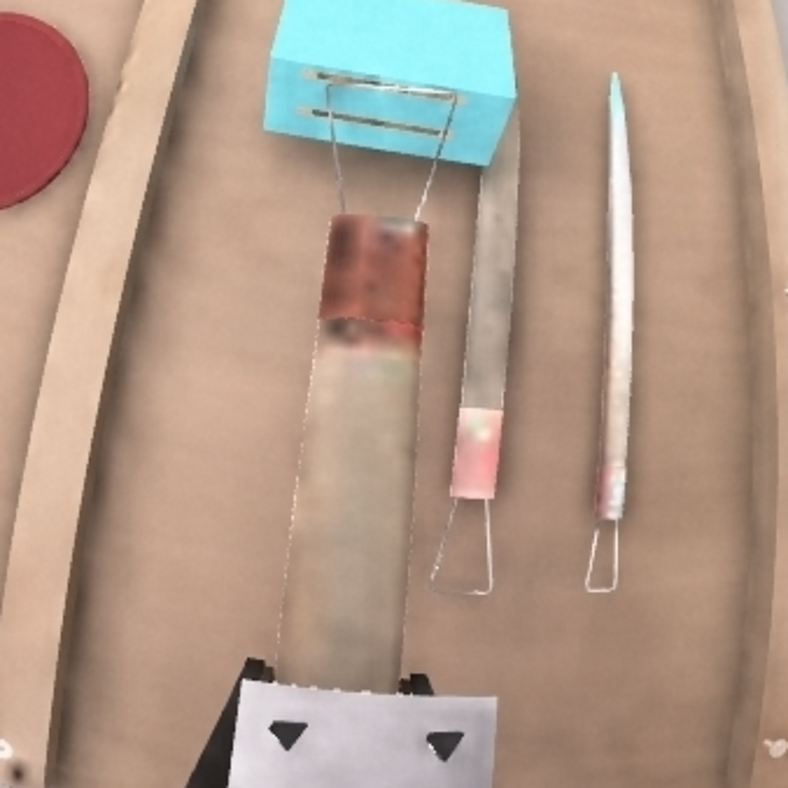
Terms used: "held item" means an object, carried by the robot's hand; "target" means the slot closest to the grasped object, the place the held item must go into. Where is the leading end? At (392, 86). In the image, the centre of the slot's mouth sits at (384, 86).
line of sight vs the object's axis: 52°
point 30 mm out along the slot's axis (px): (378, 157)
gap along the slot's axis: 0 mm
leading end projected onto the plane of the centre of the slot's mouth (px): (392, 86)
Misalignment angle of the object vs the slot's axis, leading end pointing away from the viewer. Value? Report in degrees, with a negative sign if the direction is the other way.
-9
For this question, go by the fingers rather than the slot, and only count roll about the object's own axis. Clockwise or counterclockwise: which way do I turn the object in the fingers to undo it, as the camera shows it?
clockwise
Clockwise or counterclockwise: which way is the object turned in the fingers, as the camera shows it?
counterclockwise
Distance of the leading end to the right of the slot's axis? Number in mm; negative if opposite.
2
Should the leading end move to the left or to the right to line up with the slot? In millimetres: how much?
left, 2 mm
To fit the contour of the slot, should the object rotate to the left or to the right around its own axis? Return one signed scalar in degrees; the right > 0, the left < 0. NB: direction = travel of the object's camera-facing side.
7
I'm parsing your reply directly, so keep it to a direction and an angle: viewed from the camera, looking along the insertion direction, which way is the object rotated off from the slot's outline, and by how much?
counterclockwise 7°
